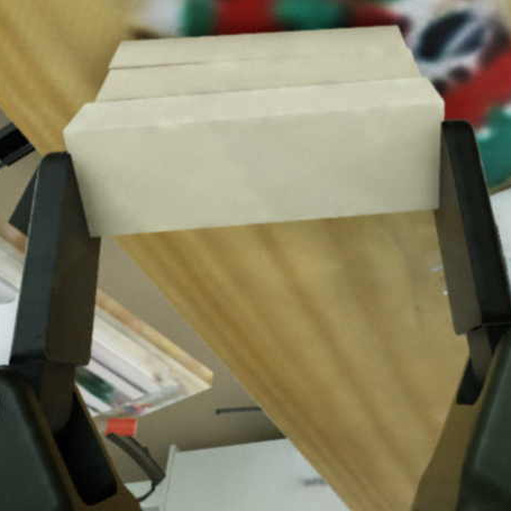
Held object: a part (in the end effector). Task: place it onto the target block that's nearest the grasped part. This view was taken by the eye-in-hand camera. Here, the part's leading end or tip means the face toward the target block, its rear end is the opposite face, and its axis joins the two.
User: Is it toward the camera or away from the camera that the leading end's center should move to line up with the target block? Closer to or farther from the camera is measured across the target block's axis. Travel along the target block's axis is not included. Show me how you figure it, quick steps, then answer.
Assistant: Leading end at (262, 140), target block at (263, 131)
Gap along the axis ≈ 6.5 mm
Pushed straight on, it lands at (262, 123)
Its miss has a component of 8.2 px toward the camera
Scale that way ≈ 3.39 px/mm
Offset = 8.2 / 3.39 = 2.4 mm
=> Away
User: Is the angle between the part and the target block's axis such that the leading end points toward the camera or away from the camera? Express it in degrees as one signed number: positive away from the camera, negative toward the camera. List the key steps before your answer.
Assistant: Leading end at (262, 140)
10 mm back along its center line: (260, 162)
If it were straight, that would be at (260, 170)
The difference has a component of 7.3 px toward the camera
At about 3.66 px/mm, that's 7.3 / 3.66 = 2.0 mm
Its rear end leans asin(2.0 / 10) = 12° that way, so its leading end points away from the camera
=> 12
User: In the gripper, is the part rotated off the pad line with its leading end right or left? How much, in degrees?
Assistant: 0°
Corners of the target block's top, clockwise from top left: (91, 99), (424, 75), (419, 159), (116, 181)
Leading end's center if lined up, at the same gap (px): (262, 148)
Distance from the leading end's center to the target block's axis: 2.4 mm
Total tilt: 12°
